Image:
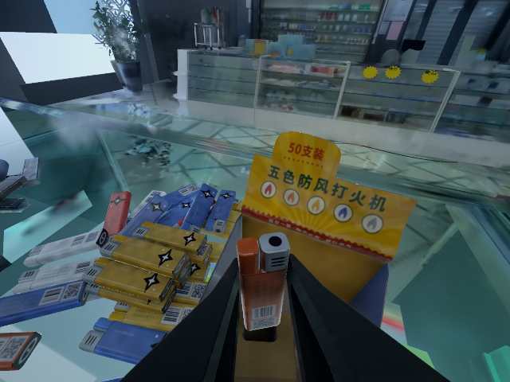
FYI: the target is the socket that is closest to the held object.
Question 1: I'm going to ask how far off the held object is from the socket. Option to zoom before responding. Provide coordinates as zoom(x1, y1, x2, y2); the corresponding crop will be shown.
zoom(190, 232, 340, 382)
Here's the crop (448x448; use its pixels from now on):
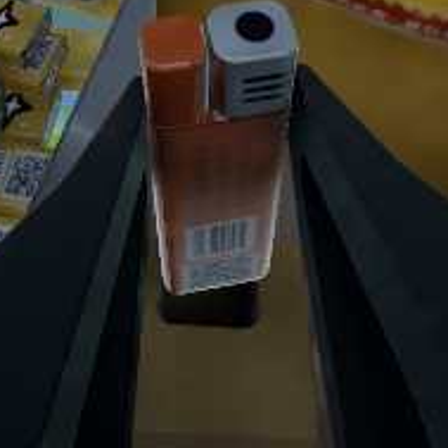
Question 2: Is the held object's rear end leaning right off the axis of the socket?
no
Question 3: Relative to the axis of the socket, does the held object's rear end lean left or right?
left
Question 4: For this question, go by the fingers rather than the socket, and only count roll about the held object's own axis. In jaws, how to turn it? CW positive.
+9°
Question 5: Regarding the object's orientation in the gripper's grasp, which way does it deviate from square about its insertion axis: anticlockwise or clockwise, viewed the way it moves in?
Anticlockwise
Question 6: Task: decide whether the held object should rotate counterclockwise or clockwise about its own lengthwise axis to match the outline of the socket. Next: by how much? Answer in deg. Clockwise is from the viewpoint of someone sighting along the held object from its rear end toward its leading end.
clockwise, 11 deg
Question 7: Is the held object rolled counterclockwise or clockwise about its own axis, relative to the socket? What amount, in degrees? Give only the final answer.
counterclockwise, 11 deg
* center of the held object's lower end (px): (214,259)
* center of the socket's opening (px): (208,296)
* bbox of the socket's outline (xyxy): [155, 264, 260, 329]
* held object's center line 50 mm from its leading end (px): (215,143)
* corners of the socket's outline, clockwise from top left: (160,264), (258,270), (260,329), (155,323)
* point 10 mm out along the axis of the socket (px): (211,280)
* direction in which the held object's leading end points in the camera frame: [0.02, 0.80, 0.60]
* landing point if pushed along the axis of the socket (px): (209,295)
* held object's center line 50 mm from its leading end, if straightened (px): (232,144)
